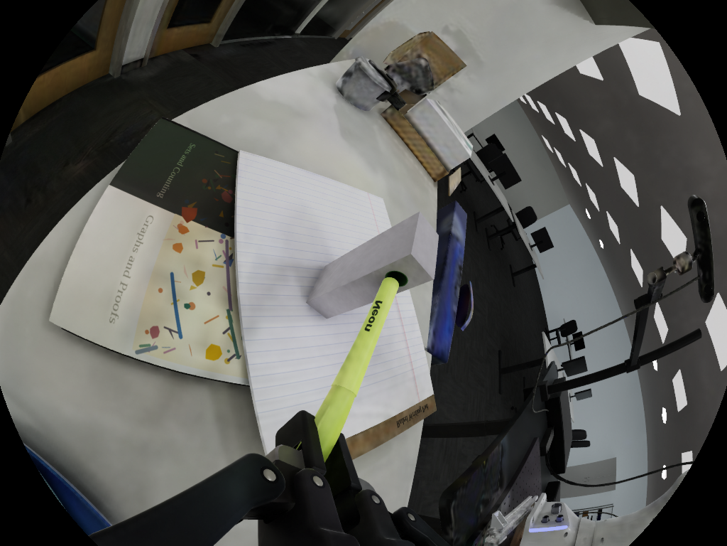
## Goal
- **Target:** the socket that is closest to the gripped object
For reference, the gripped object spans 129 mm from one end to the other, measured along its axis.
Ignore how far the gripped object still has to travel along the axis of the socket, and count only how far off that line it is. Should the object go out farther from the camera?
No
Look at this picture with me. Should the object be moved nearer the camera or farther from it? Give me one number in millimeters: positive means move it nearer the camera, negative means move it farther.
+1.5 mm
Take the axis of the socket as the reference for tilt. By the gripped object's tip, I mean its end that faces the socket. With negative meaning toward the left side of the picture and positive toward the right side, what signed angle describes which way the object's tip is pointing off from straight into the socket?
+6°
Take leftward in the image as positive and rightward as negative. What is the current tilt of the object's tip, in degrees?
-6°
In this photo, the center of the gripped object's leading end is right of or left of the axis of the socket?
Left
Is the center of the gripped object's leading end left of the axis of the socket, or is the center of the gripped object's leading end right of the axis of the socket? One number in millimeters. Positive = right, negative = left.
-2.5
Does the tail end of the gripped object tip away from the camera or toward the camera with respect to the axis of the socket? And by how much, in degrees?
1° toward
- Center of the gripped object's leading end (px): [391, 281]
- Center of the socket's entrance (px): [396, 279]
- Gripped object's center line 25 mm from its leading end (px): [378, 311]
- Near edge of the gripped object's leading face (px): [393, 276]
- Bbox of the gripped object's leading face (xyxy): [383, 275, 399, 287]
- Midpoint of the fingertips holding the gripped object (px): [308, 434]
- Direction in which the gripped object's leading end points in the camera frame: [0.37, -0.66, 0.65]
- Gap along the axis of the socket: 2.1 mm
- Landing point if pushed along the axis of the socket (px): [392, 279]
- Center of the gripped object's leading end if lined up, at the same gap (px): [395, 281]
